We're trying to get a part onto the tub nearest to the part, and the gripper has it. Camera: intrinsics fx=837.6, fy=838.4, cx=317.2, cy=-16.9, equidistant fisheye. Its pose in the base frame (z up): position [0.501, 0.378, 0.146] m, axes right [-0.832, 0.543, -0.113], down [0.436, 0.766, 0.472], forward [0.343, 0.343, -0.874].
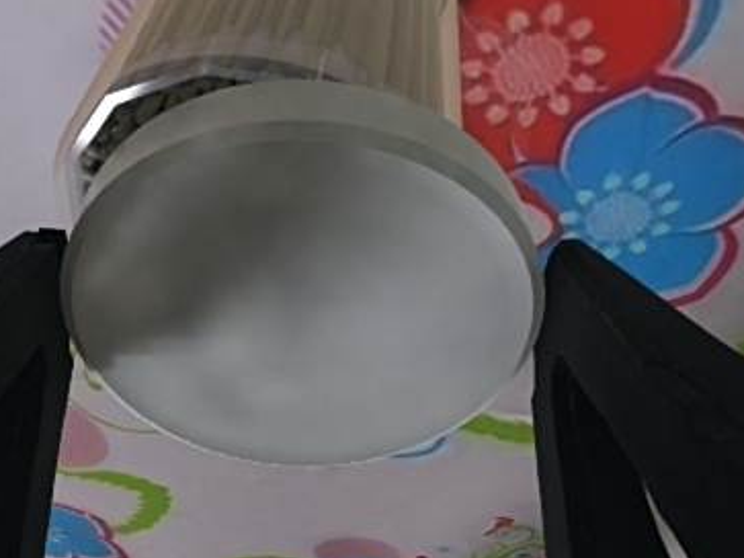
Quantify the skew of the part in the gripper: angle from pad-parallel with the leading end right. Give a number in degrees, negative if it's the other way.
-0.7
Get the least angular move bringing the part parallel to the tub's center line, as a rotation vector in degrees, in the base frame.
[-2, 9, 0]
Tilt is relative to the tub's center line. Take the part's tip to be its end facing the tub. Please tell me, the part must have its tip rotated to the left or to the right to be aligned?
To the right.
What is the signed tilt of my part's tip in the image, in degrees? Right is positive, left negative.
-5.5°
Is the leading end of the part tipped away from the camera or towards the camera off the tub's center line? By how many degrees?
away, 7.6°
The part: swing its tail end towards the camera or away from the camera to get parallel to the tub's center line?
away
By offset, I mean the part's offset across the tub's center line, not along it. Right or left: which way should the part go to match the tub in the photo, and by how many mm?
Left, 7 mm
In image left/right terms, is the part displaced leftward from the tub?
No
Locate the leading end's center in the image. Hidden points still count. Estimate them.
[304, 279]
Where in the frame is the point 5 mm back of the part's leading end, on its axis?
[303, 308]
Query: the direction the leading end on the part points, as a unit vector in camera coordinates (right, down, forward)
[0.00, -0.37, 0.93]
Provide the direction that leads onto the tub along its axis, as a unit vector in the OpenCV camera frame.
[0.11, -0.47, 0.87]
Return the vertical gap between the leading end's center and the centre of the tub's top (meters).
0.007 m
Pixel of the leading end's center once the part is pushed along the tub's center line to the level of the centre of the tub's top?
[311, 239]
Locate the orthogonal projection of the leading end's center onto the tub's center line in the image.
[242, 270]
